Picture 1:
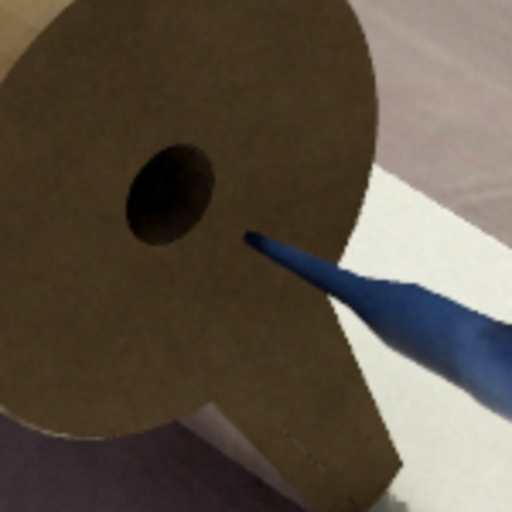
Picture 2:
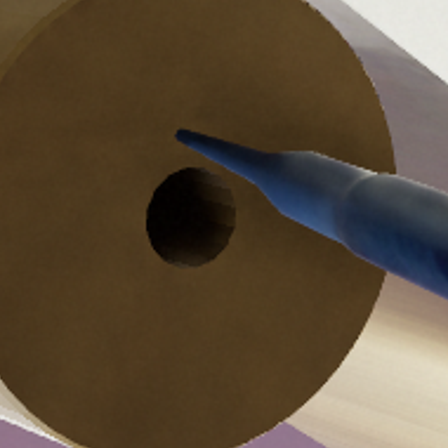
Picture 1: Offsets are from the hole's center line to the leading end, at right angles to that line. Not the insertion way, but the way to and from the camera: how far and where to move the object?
6.8 mm closer to the camera
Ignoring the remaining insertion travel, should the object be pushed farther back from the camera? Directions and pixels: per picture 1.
No.
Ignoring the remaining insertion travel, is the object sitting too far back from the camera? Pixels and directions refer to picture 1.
Yes.
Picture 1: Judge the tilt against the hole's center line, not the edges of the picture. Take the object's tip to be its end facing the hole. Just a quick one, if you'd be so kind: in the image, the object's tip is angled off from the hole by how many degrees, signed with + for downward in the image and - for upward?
+4.0°
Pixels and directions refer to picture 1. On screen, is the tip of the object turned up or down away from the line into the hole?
down
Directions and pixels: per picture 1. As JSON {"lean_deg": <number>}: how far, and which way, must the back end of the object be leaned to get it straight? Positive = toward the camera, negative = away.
{"lean_deg": -3.6}
